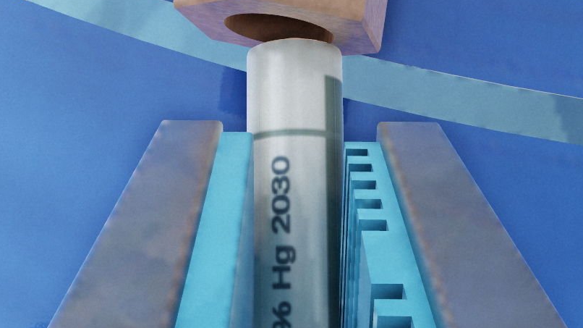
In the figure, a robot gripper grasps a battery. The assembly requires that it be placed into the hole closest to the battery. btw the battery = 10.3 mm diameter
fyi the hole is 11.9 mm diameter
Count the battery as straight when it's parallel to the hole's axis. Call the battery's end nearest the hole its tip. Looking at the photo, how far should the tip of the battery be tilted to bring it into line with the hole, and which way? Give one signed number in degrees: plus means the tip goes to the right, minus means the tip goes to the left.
9°

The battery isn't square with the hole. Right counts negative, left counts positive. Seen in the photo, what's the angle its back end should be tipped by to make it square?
9°

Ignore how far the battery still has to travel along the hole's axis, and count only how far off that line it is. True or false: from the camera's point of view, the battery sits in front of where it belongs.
False

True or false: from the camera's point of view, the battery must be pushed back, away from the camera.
False
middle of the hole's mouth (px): (279, 31)
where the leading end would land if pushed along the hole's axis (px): (294, 37)
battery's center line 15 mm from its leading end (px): (295, 179)
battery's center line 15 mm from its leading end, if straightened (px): (273, 178)

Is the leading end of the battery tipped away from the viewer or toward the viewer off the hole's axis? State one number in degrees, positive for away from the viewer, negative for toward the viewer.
4

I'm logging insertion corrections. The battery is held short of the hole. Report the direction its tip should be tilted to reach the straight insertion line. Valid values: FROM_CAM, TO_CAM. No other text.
TO_CAM
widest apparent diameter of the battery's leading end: 93 px
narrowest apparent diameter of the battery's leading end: 30 px
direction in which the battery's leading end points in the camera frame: [-0.01, -0.99, 0.15]
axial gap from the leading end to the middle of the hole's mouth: 0.05 cm
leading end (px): (294, 42)
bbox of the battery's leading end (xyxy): [247, 26, 340, 56]
